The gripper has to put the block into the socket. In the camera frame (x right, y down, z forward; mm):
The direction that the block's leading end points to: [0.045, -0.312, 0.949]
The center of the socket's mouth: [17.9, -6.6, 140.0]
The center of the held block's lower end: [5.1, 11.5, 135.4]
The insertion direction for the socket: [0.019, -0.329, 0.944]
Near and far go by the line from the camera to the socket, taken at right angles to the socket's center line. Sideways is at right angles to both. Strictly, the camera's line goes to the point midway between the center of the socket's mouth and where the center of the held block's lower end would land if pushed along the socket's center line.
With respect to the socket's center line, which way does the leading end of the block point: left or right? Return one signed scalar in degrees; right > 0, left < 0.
1
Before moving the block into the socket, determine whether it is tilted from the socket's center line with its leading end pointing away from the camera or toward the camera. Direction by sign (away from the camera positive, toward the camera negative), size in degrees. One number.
1
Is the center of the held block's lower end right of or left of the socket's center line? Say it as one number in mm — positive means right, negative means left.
-15
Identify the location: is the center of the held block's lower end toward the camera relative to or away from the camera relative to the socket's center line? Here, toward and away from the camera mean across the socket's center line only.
Away
